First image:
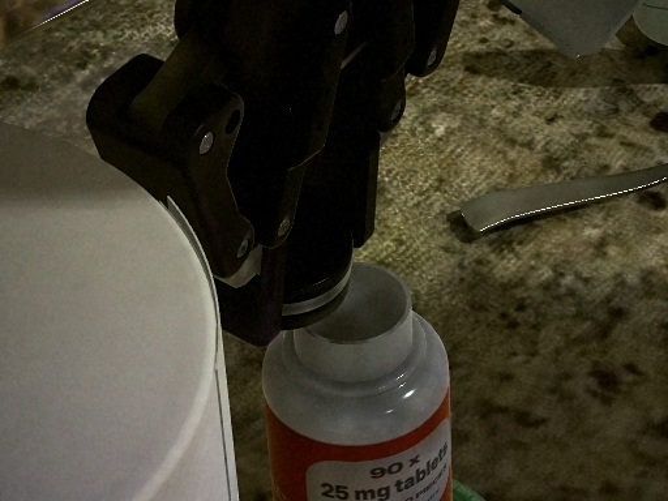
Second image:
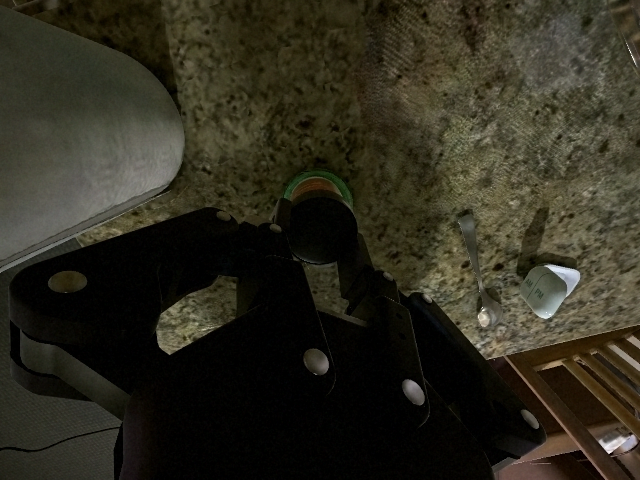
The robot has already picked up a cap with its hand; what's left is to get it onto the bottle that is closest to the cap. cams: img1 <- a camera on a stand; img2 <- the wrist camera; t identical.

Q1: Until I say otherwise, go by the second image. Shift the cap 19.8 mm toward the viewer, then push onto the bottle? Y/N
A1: No. That move goes the wrong way. Swing the cap's back end 6.4 degrees toward the viewer, pivoting on its leading end. Move the cap 19.8 mm away from the viewer. Then push it straight on.
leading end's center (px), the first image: [273, 277]
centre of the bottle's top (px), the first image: [351, 302]
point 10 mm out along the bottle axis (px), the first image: [349, 274]
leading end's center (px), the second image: [319, 222]
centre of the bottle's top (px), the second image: [323, 245]
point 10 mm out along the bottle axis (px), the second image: [324, 252]
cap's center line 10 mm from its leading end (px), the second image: [319, 230]
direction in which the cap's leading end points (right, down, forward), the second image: [-0.04, -0.50, 0.87]
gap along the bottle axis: 11.1 mm
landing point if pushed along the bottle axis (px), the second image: [318, 216]
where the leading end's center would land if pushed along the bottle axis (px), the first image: [275, 308]
